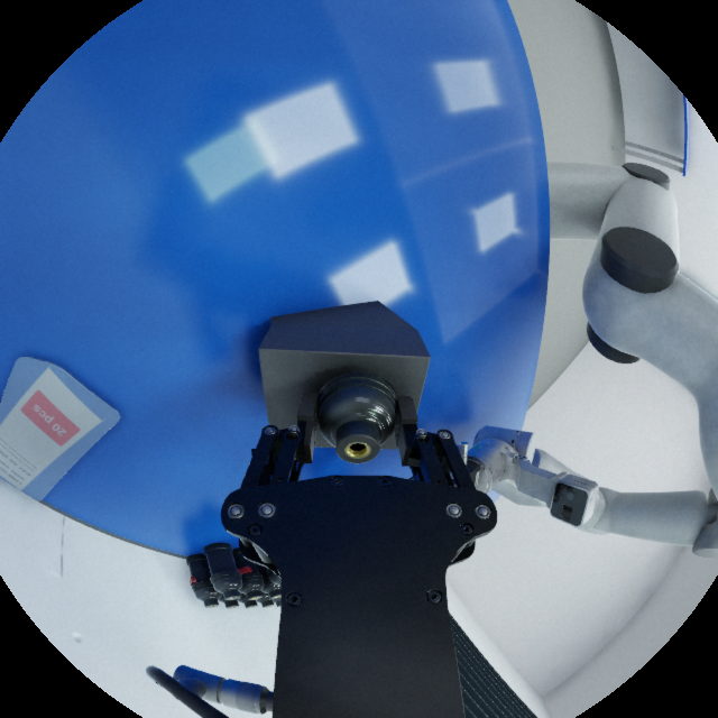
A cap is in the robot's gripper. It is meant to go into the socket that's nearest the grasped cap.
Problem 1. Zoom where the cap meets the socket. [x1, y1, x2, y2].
[260, 320, 420, 480]
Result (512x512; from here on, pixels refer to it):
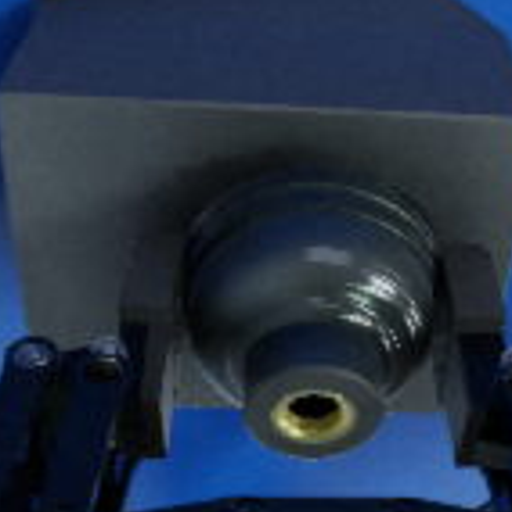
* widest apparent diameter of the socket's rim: 258 px
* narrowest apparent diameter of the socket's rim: 196 px
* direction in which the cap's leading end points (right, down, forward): [-0.02, -0.51, 0.86]

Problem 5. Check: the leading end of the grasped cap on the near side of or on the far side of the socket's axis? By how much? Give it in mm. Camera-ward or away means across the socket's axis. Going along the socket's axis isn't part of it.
7.1 mm to the near side
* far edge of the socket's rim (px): (318, 366)
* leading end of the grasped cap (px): (309, 272)
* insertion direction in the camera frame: [-0.03, -0.51, 0.86]
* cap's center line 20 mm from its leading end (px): (312, 359)
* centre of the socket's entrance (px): (315, 276)
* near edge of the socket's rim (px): (310, 169)
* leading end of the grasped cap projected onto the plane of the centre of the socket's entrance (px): (308, 244)
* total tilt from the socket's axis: 0.5 degrees
